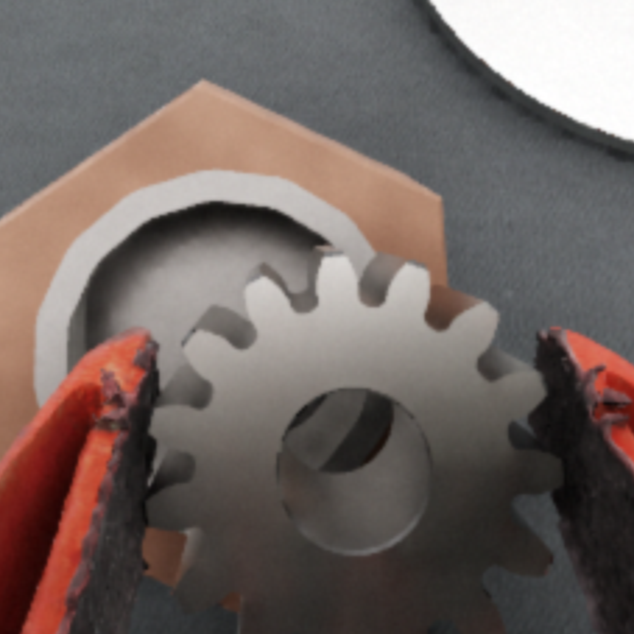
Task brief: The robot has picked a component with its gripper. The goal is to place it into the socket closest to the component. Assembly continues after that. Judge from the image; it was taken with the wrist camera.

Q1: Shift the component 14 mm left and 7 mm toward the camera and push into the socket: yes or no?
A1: No. Tilt the component's rear end 12° away from the camera, pivoting on its leading end. Then make that move, and guide it straight in.
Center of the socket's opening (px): (222, 354)
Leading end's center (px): (335, 411)
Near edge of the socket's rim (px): (194, 203)
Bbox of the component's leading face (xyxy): [174, 246, 498, 588]
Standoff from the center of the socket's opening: 9 mm
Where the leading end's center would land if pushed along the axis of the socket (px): (326, 383)
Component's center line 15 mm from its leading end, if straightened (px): (355, 469)
